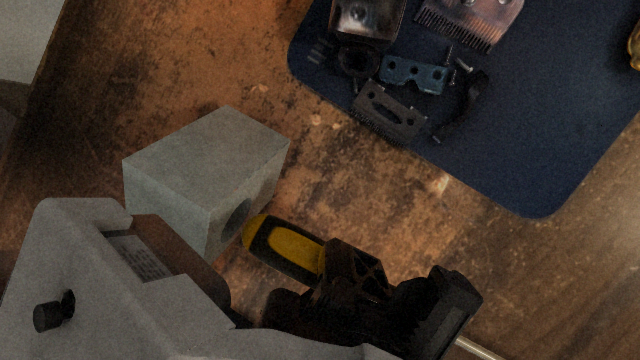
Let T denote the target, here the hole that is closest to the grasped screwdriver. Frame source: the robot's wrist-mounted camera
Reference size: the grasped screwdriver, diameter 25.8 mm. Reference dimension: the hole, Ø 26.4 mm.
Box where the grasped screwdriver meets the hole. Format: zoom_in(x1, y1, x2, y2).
zoom_in(160, 120, 330, 290)
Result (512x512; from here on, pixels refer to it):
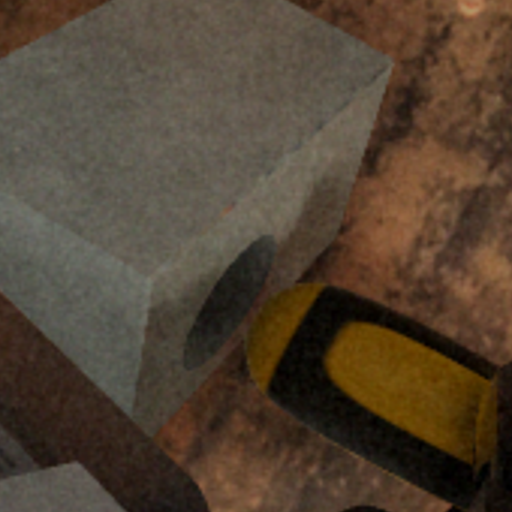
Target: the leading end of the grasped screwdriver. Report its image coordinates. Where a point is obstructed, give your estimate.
(254, 315)
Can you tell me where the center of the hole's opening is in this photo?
(231, 301)
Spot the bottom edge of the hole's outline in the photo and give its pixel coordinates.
(187, 370)
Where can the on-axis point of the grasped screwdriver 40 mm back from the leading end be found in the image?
(451, 422)
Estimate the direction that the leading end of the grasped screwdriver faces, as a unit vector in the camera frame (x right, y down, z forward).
[-0.88, -0.47, 0.03]
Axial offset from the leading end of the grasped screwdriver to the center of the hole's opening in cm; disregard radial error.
0.2 cm
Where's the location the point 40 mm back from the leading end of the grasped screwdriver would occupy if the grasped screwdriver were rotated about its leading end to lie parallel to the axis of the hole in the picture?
(447, 430)
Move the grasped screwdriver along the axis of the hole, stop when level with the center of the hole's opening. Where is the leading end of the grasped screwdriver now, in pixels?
(244, 309)
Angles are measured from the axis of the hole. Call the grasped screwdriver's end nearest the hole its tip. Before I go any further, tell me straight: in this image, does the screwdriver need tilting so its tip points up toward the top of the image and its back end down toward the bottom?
Yes
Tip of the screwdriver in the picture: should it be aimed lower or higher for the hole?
higher
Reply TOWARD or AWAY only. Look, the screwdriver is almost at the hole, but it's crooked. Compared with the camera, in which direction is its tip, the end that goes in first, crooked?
TOWARD
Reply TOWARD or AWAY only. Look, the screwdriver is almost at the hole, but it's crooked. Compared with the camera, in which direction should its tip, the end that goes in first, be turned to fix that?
AWAY
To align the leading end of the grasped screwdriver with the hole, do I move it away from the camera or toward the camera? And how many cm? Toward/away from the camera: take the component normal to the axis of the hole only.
toward, 1.0 cm
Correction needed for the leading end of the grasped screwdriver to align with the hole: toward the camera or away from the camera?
toward
